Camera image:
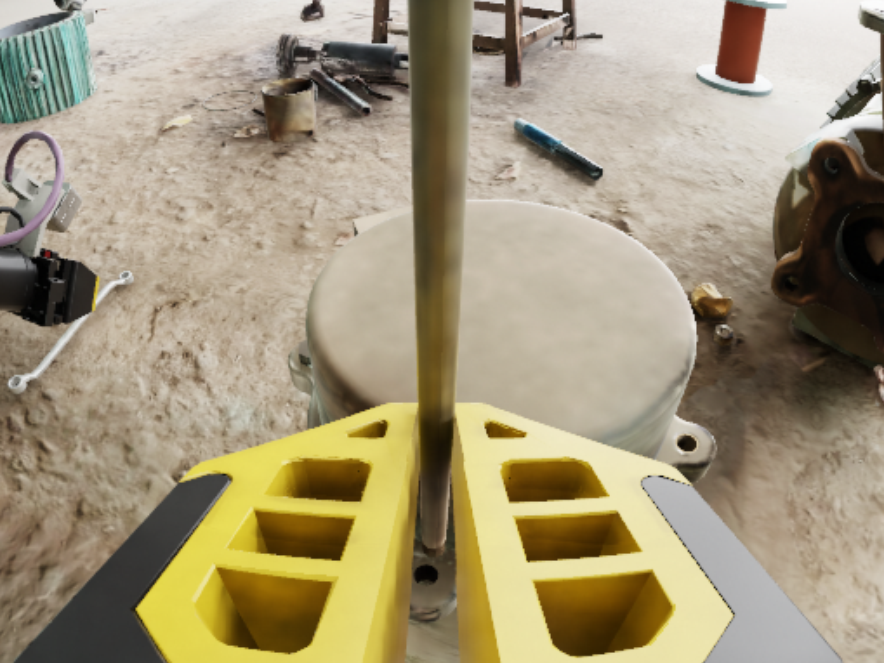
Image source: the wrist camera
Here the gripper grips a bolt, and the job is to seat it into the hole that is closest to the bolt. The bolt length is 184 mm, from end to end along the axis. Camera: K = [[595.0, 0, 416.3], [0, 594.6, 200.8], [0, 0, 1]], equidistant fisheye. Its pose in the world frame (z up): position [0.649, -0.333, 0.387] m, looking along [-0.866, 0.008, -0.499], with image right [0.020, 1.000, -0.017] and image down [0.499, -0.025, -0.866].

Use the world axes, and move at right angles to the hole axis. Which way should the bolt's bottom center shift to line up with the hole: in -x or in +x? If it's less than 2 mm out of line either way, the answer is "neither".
+x
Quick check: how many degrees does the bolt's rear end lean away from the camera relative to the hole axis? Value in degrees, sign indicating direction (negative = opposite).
-8
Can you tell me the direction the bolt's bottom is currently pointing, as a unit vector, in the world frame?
[-0.15, 0.00, -0.99]
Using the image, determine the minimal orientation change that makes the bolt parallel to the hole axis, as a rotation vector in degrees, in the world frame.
[0, -8, 0]
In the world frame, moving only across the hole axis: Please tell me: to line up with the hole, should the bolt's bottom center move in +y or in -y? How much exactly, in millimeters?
-y, 1.9 mm
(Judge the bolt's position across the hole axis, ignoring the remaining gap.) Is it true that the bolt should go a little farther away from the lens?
No
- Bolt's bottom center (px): (433, 548)
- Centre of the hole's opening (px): (425, 575)
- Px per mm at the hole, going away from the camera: 3.5
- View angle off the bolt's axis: 18°
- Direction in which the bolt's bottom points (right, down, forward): [0.02, 0.78, 0.62]
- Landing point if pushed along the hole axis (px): (433, 562)
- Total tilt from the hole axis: 8°
